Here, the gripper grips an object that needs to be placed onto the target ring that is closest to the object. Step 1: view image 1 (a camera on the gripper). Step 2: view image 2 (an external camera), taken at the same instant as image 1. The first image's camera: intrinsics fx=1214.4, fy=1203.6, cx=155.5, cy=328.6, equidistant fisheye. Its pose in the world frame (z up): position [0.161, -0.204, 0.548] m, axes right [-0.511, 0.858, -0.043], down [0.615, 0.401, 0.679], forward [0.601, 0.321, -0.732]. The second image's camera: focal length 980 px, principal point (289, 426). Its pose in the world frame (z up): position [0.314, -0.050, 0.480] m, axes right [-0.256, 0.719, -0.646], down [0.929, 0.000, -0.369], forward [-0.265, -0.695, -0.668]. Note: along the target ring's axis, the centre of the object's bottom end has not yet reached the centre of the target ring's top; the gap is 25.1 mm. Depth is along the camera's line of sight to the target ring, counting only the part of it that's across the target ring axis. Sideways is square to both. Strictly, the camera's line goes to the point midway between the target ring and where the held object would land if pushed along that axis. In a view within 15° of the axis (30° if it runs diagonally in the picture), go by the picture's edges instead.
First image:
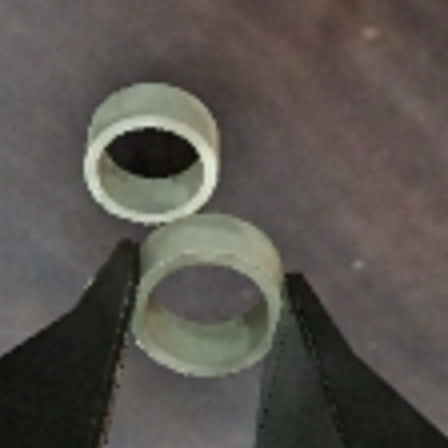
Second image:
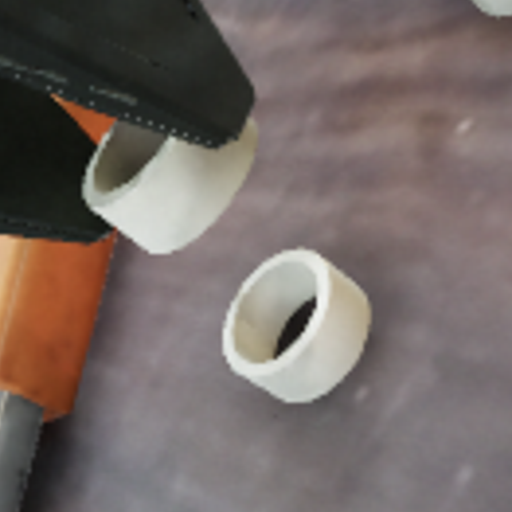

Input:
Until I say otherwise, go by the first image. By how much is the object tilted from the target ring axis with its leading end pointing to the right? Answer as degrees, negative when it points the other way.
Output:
1
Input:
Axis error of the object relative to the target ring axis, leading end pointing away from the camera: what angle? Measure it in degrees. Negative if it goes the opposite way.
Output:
7
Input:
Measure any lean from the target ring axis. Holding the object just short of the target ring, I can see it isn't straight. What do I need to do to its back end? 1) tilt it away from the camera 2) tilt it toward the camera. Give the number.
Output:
1
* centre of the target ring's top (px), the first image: (150, 171)
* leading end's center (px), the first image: (207, 275)
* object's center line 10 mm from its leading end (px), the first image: (206, 315)
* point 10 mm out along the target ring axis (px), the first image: (147, 209)
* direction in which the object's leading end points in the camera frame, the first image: [0.05, -0.59, 0.81]
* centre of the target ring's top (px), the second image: (273, 311)
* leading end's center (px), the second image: (198, 185)
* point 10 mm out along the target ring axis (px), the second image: (227, 280)
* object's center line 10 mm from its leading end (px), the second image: (139, 135)
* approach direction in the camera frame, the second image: [0.65, 0.37, 0.67]
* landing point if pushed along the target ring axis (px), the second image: (321, 277)
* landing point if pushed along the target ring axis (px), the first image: (209, 173)
